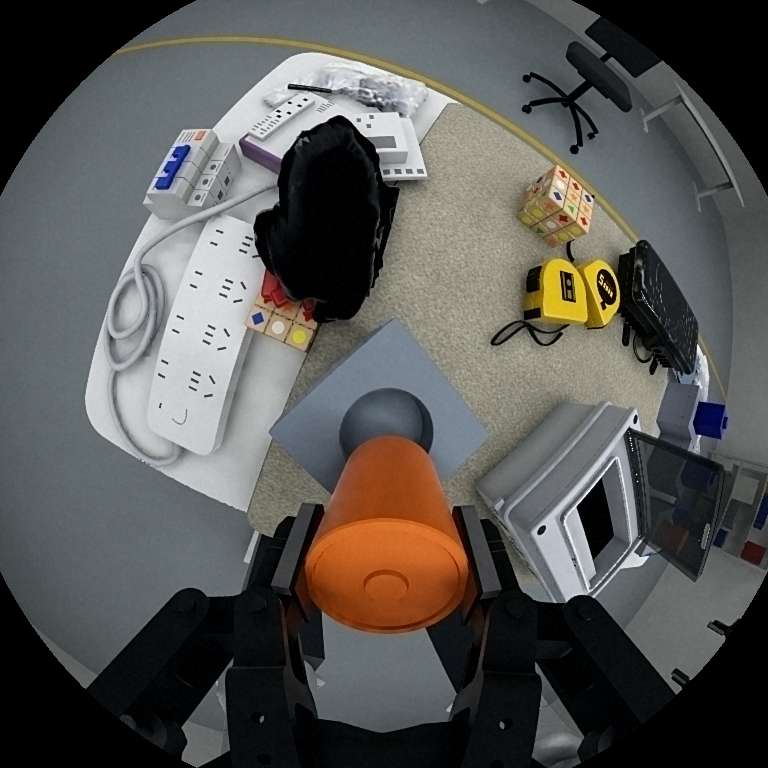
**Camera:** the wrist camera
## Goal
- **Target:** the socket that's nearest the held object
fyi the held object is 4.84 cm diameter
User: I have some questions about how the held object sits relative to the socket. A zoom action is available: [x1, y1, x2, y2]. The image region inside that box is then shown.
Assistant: [240, 340, 530, 630]
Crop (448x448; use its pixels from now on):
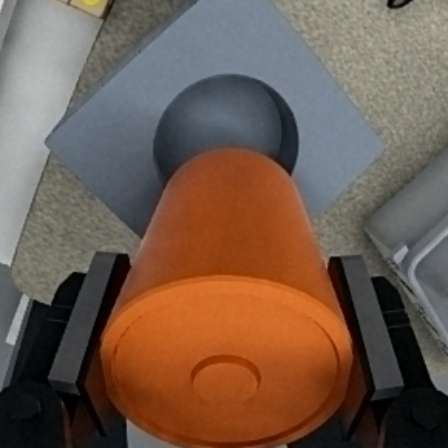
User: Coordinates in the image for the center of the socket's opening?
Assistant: [228, 148]
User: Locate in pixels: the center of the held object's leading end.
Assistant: [231, 215]
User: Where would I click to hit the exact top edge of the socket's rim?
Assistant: [228, 73]
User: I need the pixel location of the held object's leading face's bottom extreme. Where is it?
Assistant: [230, 274]
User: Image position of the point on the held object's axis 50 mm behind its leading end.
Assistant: [228, 295]
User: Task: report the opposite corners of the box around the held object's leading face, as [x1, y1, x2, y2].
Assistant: [160, 147, 301, 274]
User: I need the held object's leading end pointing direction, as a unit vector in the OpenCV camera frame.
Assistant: [0.03, -0.09, 1.00]
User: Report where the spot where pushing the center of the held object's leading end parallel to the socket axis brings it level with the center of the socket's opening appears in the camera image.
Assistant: [225, 204]
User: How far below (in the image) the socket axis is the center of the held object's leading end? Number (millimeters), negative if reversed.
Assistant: 21.0
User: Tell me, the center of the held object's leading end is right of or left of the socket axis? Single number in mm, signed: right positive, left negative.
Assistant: -1.3
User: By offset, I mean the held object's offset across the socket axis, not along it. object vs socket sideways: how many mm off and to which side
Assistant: 1.3 mm, left
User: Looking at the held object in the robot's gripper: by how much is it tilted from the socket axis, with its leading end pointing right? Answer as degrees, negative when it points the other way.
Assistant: 13
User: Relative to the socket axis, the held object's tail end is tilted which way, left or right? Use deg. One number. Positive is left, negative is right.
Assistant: 13
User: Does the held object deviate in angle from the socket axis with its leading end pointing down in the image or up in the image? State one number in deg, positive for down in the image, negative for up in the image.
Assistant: -1
